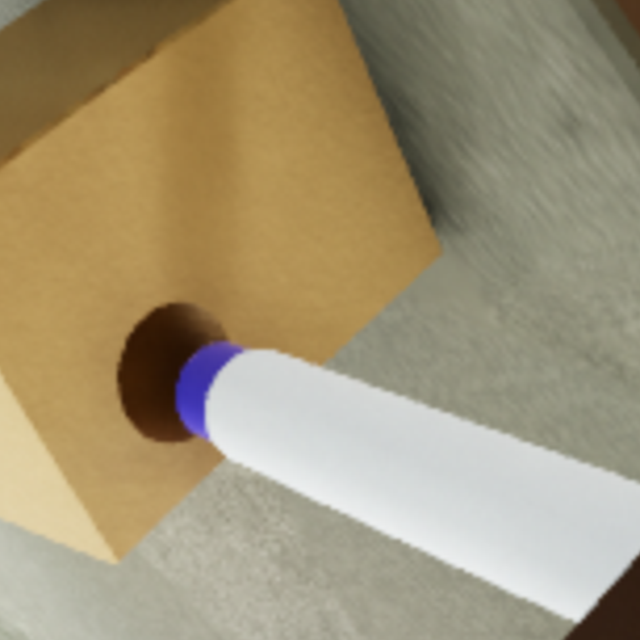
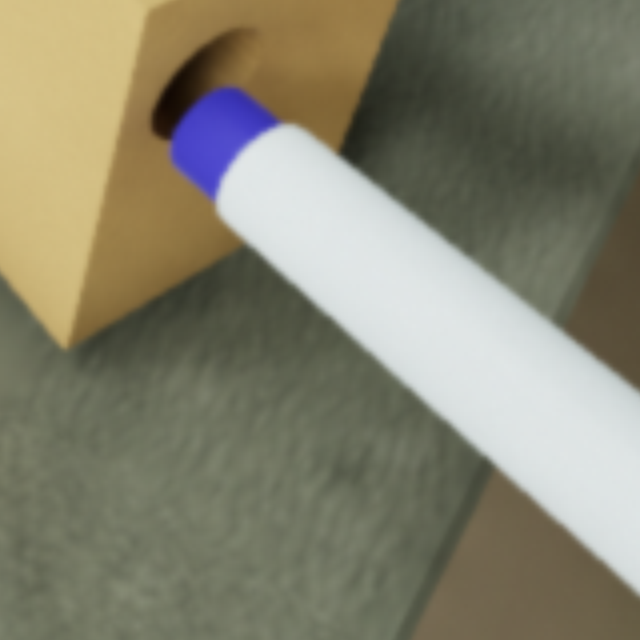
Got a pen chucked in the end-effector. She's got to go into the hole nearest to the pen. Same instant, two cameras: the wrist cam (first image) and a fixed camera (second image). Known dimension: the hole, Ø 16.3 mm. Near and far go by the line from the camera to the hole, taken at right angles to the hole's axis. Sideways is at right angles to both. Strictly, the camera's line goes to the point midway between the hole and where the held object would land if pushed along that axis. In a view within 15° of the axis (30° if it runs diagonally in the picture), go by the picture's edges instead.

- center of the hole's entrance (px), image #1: (176, 373)
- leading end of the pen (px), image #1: (215, 389)
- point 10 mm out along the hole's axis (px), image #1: (228, 384)
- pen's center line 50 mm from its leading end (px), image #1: (504, 509)
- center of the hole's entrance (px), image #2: (207, 84)
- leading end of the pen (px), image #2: (206, 126)
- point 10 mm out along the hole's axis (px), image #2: (274, 146)
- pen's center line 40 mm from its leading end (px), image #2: (530, 401)
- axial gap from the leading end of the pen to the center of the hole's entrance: 4 mm
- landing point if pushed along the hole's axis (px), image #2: (183, 105)
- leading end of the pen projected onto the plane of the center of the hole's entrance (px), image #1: (198, 385)
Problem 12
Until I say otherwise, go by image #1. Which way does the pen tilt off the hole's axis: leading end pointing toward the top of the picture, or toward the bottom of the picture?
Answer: up
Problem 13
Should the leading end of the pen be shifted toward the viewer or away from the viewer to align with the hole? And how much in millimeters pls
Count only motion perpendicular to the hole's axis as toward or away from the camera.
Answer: toward, 3 mm
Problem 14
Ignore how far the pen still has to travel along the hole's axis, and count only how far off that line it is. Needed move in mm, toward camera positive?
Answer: 3 mm
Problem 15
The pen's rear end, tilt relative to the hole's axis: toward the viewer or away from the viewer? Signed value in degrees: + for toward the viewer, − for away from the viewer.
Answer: 4
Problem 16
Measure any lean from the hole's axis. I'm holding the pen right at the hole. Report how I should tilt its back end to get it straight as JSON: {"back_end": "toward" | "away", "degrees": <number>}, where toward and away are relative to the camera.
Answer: {"back_end": "away", "degrees": 4}
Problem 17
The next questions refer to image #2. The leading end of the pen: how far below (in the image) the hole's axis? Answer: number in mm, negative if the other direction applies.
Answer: 4
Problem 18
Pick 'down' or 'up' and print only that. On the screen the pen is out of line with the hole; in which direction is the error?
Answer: down
